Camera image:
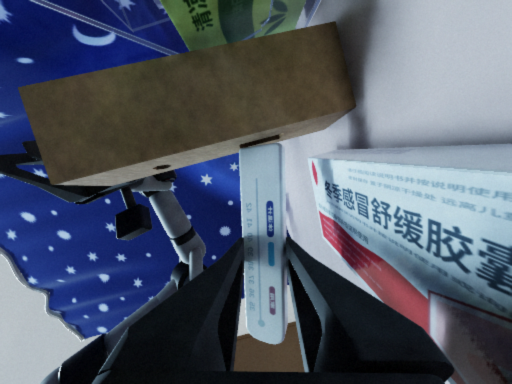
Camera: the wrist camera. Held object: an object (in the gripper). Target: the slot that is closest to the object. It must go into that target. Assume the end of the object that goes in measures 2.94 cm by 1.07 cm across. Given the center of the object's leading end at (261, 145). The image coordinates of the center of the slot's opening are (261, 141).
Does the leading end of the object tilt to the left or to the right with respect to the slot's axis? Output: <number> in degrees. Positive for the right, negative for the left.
+14
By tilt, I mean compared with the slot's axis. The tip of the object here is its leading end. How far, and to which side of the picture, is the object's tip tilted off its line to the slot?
14° to the right
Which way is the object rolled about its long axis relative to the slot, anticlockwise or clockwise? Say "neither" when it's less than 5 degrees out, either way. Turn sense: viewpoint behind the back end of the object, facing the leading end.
anticlockwise
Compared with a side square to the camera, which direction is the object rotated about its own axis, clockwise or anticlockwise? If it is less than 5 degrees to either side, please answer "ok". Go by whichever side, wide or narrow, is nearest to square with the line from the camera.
anticlockwise
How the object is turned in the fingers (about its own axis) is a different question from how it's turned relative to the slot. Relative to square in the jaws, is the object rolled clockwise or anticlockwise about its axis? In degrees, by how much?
21 degrees anticlockwise
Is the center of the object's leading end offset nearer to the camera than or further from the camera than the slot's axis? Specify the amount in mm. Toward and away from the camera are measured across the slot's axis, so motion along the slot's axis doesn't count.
Hard to tell from this view: probably between 11.0 mm nearer and 1.0 mm further. I'd look again from closer, or from another side.
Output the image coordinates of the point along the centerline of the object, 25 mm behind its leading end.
(263, 183)
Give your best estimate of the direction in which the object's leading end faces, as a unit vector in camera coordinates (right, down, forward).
[-0.04, -0.99, -0.11]
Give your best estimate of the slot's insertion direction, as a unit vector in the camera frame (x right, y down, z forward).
[-0.27, -0.96, -0.04]
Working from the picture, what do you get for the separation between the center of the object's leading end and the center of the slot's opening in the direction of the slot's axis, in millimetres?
3.5
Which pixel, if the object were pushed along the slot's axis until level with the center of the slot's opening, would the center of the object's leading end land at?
(260, 140)
